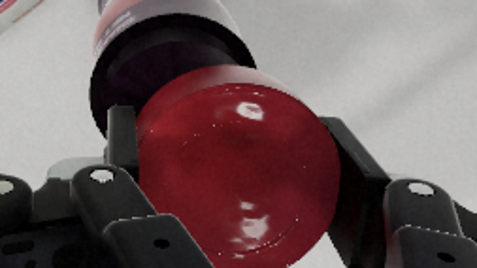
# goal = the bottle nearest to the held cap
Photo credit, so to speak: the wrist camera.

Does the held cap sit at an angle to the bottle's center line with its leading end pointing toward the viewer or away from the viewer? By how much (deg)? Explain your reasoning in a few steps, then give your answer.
If it were straight, the held cap would be seen about 32° from end-on
It's seen about 22° from end-on
Its tail end leans 32 - 22 = 10° toward the viewer, so its leading end points away from the viewer
Answer: 10 degrees away

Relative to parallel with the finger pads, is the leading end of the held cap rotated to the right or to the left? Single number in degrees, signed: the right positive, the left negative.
1

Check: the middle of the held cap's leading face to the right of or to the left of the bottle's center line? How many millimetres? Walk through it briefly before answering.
Leading end at (221,158), bottle at (178,113)
Gap along the axis ≈ 14.1 mm
Pushed straight on, it lands at (213,132)
Its miss has a component of 29.3 px to the right
Scale that way ≈ 3.63 px/mm
Offset = 29.3 / 3.63 = 8.1 mm
Answer: 8.1 mm right

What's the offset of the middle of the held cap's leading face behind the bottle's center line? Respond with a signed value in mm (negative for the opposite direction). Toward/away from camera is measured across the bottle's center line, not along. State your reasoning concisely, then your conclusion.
Leading end at (221,158), bottle at (178,113)
Gap along the axis ≈ 14.1 mm
Pushed straight on, it lands at (213,132)
Its miss has a component of 27.6 px away from the viewer
Scale that way ≈ 3.18 px/mm
Offset = 27.6 / 3.18 = 8.7 mm
Answer: 8.7
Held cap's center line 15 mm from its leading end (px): (231,180)
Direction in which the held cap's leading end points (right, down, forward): [0.00, -0.25, 0.97]
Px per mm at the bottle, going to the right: 3.7
